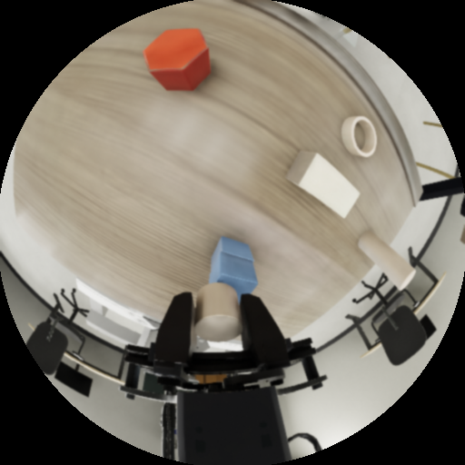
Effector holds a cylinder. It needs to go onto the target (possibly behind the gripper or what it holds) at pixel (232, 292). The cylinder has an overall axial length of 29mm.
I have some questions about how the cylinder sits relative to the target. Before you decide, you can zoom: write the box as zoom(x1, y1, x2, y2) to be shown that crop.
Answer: zoom(130, 230, 270, 370)
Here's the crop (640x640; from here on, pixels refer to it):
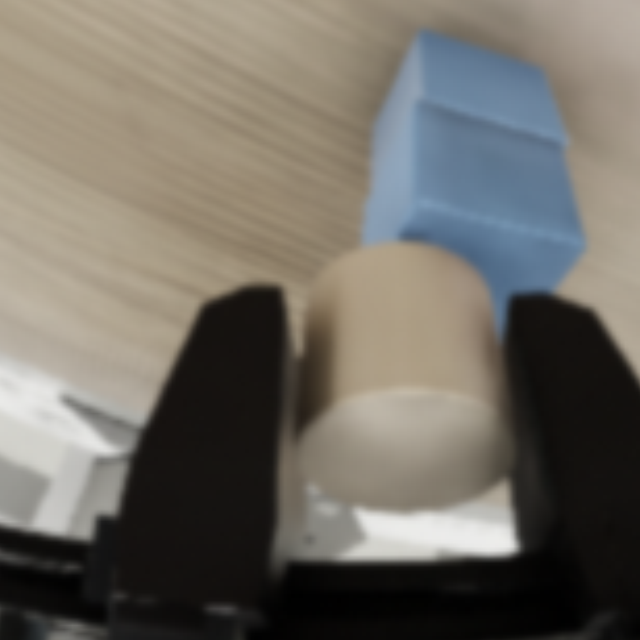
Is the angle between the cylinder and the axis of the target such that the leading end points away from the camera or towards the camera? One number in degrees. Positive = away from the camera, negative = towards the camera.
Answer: 8
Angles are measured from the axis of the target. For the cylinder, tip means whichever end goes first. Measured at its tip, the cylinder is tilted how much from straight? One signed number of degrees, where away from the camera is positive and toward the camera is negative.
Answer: +8°
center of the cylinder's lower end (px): (399, 309)
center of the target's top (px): (469, 286)
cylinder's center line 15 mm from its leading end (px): (402, 380)
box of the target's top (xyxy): [353, 204, 591, 349]
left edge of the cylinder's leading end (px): (307, 312)
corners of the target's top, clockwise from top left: (415, 204), (591, 248), (512, 349), (353, 317)
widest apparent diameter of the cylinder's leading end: 184 px
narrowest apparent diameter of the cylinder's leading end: 130 px
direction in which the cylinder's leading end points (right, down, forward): [-0.11, -0.36, 0.93]
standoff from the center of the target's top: 4.6 mm
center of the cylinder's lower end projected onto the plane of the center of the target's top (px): (398, 286)
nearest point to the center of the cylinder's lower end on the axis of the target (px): (471, 308)
